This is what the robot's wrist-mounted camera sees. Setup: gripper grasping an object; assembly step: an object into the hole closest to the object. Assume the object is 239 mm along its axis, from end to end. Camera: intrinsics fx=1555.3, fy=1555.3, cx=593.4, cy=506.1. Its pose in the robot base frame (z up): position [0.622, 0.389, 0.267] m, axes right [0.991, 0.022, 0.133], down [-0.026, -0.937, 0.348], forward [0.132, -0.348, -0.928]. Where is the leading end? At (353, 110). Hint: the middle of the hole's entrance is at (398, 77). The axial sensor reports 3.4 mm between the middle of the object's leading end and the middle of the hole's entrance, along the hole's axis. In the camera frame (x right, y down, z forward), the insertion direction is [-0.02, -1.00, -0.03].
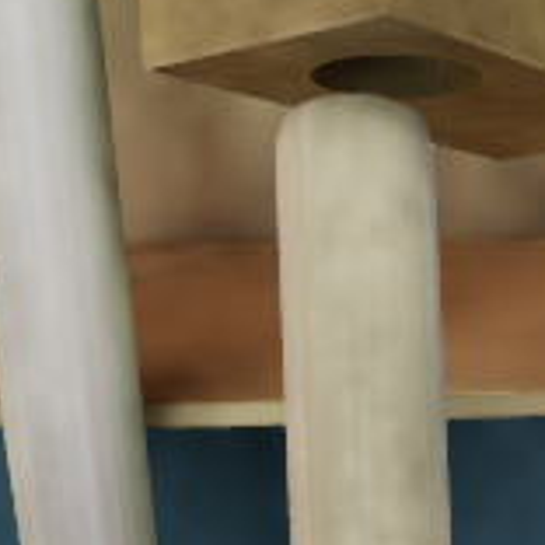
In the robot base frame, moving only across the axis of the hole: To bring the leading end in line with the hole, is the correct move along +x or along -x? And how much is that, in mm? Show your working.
Move right ≈ 4.5 mm, along [1.00, 0.00, 0.00]
Move farther from the camera ≈ 0.3 mm, along [0.00, -0.33, -0.95]
x: 4.5 × 1.0 + 0.3 × 0.0 = 4.5 mm
Answer: +x, 4.5 mm

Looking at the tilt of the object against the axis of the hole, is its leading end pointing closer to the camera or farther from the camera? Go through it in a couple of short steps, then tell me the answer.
If it were straight, the object would be seen about 77° from end-on
It's seen about 66° from end-on
Its back end leans 77 - 66 = 11° closer to the camera, so its leading end points farther from the camera
Answer: Farther

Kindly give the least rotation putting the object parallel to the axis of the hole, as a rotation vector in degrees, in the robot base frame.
[11, 0, 0]

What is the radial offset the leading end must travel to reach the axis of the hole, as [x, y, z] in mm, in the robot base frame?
[4.5, -0.1, -0.3]

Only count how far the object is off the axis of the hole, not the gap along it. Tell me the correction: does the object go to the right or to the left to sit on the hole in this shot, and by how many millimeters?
To the right, 4.5 millimeters

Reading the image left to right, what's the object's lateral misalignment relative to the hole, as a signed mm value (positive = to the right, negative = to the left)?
-4.5 mm
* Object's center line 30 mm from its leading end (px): (362, 403)
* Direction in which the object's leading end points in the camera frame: [-0.05, -0.99, 0.16]
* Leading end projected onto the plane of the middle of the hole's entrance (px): (352, 76)
